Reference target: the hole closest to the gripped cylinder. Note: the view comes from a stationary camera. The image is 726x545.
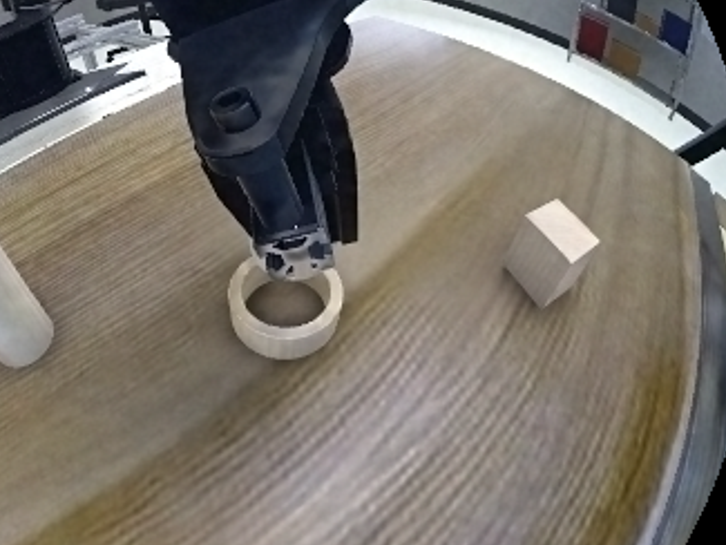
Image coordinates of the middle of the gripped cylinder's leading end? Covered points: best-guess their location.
[292, 244]
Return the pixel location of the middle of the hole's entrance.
[285, 288]
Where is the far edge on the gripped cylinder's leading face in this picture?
[293, 211]
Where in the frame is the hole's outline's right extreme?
[331, 290]
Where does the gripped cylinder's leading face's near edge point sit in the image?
[291, 280]
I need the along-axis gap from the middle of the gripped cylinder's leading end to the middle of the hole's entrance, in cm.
1.6 cm
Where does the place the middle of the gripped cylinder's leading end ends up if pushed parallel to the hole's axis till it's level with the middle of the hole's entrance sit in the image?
[291, 275]
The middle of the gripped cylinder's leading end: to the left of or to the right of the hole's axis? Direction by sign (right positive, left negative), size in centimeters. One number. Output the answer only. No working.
0.2
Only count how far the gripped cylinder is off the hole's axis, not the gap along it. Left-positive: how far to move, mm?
2 mm
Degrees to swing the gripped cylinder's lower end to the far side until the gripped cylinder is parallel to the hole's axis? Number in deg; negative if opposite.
-7
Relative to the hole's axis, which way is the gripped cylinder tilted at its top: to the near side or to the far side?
near side
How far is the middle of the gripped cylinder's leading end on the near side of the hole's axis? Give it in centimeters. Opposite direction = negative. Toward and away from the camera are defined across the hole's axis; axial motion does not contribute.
-0.6
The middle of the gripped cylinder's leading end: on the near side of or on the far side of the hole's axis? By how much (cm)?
far side, 0.6 cm
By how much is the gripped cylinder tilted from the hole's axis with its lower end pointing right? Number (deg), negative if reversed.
-1
